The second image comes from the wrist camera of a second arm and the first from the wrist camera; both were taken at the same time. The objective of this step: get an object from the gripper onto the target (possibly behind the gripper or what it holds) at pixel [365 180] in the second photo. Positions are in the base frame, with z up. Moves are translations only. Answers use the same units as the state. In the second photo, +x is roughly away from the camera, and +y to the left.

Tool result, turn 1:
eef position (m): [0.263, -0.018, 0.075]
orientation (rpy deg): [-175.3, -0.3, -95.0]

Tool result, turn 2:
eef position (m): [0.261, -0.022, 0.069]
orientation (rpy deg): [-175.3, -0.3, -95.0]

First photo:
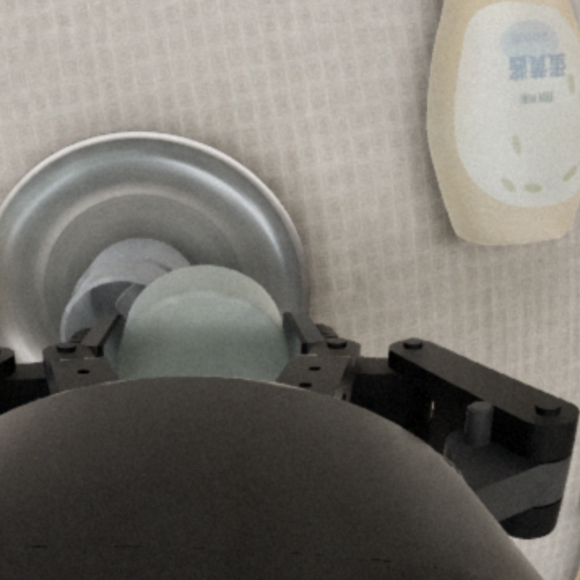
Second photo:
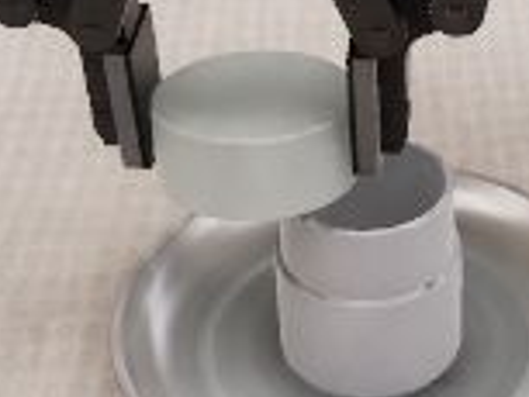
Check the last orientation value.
[-175.3, -0.3, -95.0]
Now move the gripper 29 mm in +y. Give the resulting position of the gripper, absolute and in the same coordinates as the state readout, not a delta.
[0.261, 0.007, 0.069]
